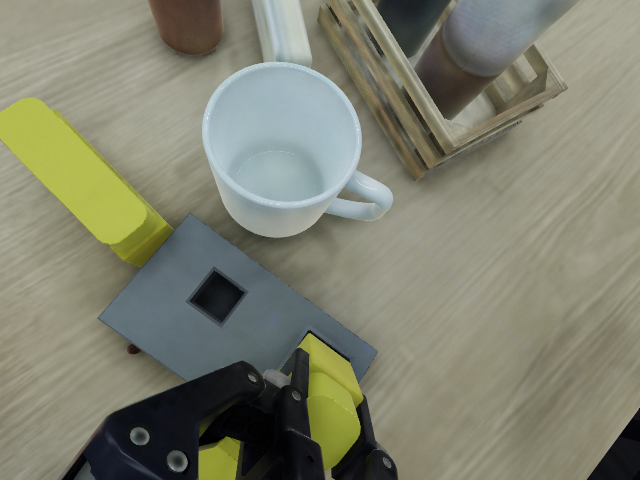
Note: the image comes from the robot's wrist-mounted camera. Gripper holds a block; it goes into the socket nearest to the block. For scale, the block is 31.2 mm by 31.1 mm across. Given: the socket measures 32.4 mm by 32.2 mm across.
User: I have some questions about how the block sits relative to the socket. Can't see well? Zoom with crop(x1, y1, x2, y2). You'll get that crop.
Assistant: crop(180, 280, 370, 470)
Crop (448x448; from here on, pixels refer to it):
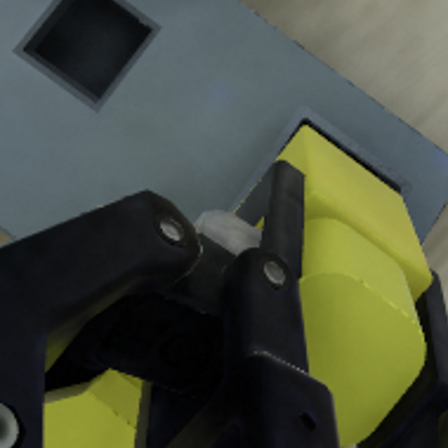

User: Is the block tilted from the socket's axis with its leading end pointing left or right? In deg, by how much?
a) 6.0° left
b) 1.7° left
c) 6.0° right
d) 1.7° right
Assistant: c

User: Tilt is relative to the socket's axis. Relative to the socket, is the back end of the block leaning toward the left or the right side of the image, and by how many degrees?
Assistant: Toward the left side, 6.0 degrees

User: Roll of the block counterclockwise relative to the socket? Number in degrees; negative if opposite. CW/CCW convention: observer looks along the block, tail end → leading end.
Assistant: -1.2

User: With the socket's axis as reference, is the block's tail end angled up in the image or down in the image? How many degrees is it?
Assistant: 14.8° down

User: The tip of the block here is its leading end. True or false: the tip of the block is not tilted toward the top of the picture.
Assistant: False

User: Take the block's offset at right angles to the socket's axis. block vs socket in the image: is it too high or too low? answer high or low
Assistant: high

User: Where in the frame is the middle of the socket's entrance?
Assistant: (318, 206)

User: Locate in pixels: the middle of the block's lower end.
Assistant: (314, 211)

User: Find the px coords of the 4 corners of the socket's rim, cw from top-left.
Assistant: (304, 115), (402, 188), (332, 299), (229, 225)

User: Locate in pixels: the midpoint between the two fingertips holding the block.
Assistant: (333, 246)

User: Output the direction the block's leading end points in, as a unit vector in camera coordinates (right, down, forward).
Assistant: [-0.08, -0.07, 0.99]

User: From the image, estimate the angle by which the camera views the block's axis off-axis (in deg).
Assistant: 24.4

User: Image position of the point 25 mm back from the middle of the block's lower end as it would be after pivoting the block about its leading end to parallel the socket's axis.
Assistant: (334, 231)

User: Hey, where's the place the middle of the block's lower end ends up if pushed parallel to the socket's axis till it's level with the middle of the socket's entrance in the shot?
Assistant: (306, 203)
